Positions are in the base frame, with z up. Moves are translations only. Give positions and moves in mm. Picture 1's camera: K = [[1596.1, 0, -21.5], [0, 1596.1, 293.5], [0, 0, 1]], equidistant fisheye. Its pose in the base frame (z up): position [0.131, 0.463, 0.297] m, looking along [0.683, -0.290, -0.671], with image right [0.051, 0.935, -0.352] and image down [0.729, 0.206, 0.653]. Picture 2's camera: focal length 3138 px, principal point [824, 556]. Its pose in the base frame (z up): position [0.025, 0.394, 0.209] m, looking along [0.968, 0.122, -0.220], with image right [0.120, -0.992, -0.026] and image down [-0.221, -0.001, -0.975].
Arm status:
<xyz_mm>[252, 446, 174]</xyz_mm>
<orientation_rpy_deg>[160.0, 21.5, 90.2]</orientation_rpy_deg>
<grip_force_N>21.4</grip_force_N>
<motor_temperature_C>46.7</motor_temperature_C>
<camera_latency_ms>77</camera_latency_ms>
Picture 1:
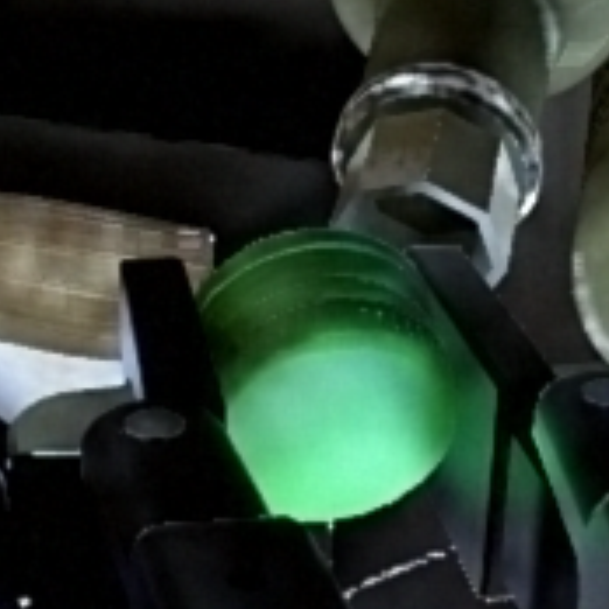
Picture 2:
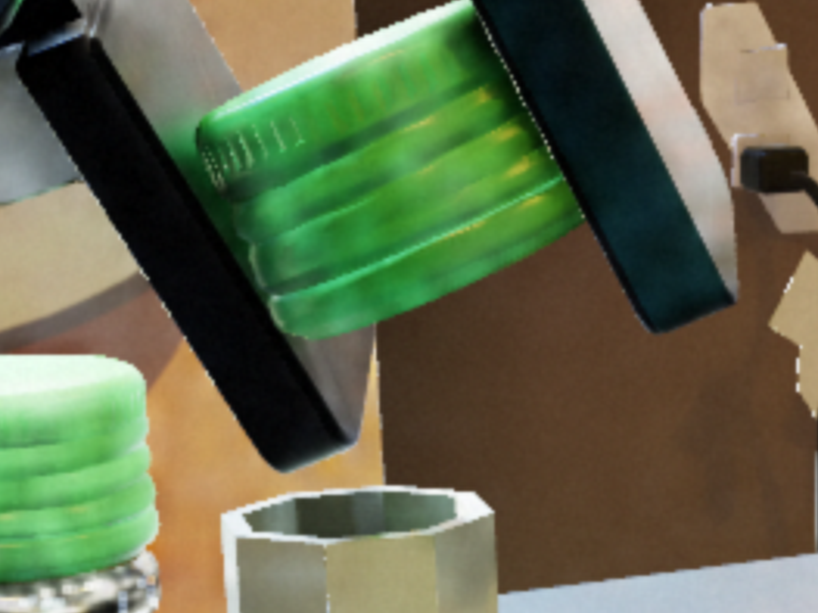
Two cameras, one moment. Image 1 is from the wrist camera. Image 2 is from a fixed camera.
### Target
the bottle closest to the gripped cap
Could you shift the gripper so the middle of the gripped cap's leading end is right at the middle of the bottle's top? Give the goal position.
[256, 455, 156]
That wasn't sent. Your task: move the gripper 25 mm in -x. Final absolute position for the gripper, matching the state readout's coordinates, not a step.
[227, 446, 174]
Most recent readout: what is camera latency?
77 ms
